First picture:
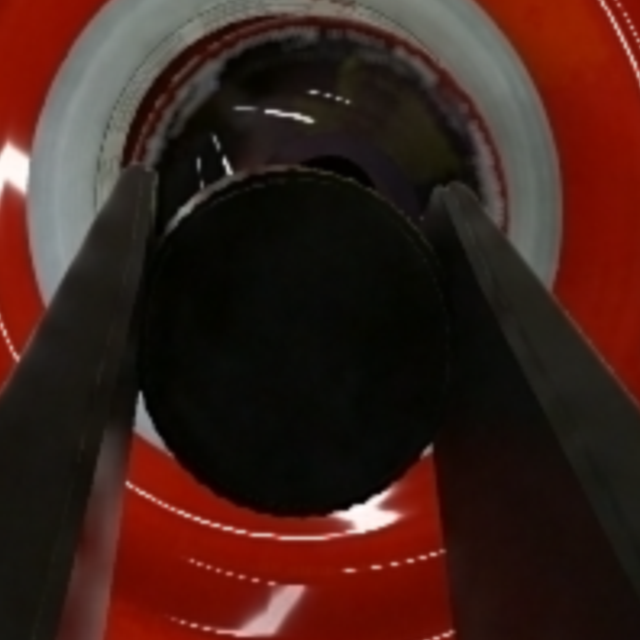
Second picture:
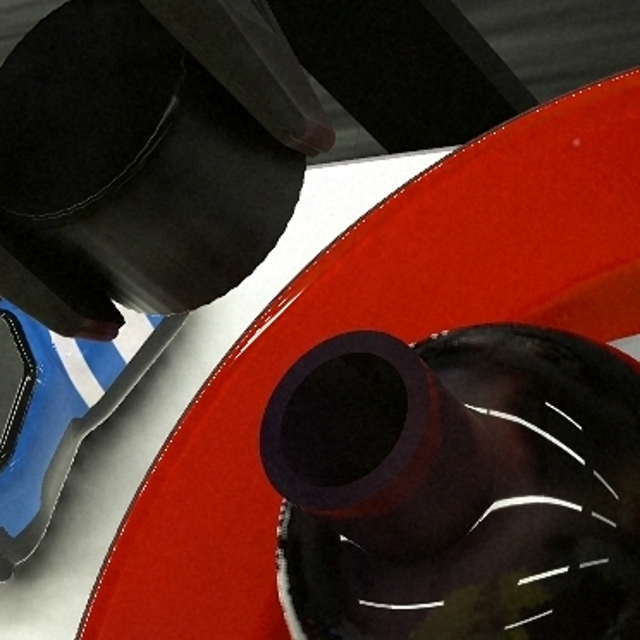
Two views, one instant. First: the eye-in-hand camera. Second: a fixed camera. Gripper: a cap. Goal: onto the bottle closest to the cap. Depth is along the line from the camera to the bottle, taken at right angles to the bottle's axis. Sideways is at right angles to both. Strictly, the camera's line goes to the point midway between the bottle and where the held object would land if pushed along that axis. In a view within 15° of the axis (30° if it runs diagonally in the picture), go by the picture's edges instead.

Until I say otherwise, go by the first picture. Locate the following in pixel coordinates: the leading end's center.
(281, 309)
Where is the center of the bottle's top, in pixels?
(332, 224)
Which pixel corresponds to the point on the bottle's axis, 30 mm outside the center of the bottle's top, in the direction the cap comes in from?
(351, 245)
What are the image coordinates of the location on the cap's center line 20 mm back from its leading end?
(299, 335)
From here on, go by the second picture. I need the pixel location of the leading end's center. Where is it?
(196, 196)
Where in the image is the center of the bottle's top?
(342, 418)
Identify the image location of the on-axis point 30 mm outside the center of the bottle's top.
(195, 300)
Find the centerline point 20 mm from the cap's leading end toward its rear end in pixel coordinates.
(74, 104)
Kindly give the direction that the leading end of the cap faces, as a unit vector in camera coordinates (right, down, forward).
[0.57, 0.42, 0.71]
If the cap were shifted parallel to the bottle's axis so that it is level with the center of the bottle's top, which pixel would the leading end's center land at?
(369, 346)
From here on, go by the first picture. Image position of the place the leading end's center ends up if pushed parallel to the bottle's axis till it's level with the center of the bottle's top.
(274, 270)
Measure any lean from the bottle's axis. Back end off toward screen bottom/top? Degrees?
Toward screen top, 2°
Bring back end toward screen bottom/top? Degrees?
Toward screen bottom, 2°
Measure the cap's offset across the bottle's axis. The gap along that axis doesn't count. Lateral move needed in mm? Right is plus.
7.3 mm
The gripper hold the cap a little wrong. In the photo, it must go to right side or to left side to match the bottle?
Right side
